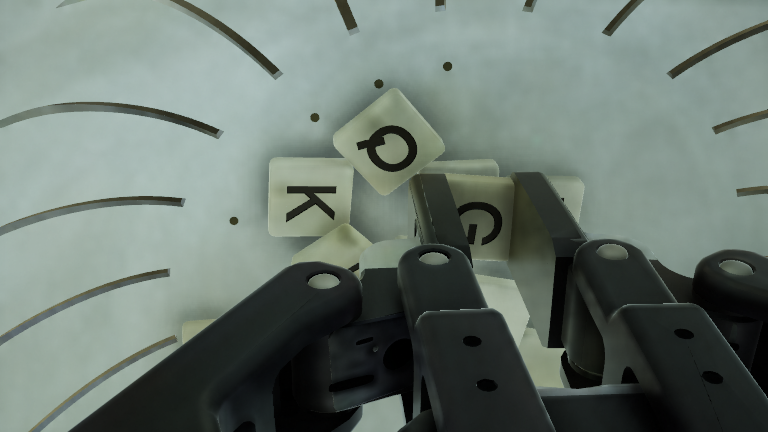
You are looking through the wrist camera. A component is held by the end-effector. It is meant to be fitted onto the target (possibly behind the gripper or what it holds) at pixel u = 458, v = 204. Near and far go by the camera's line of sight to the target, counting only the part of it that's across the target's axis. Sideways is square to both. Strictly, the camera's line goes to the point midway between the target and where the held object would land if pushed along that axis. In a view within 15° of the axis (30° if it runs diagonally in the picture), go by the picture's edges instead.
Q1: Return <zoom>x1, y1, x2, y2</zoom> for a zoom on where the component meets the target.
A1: <zoom>350, 90, 540, 280</zoom>
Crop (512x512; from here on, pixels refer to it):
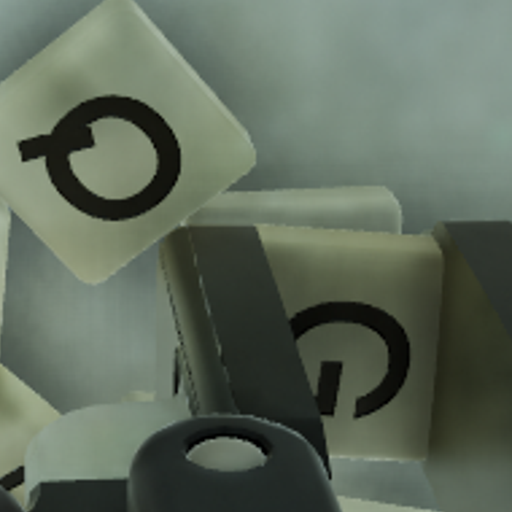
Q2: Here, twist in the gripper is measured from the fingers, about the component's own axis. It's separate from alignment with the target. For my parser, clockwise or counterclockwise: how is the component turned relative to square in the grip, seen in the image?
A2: clockwise
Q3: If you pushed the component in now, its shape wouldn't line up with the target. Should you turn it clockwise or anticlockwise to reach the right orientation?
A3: Turn it anticlockwise.
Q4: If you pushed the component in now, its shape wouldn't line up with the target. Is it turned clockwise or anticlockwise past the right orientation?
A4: It's turned clockwise past it.
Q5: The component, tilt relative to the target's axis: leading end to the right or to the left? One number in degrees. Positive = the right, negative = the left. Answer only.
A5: +1
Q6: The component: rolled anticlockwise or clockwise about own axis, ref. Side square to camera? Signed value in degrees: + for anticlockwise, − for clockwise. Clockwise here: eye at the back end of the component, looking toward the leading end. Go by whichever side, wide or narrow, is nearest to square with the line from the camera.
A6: -28
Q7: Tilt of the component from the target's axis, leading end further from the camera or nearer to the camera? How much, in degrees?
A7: 0°
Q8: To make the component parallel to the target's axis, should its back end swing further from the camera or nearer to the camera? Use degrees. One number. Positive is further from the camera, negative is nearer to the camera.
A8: 0
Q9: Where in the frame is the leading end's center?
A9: (330, 333)
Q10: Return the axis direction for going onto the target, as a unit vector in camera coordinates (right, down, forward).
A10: [-0.09, -0.43, 0.90]
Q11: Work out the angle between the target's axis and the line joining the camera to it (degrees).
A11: 27°
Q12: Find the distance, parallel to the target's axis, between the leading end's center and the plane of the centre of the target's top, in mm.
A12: 10 mm
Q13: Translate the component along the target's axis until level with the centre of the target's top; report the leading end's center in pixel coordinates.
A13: (308, 281)
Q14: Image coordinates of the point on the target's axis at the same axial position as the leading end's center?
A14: (315, 360)
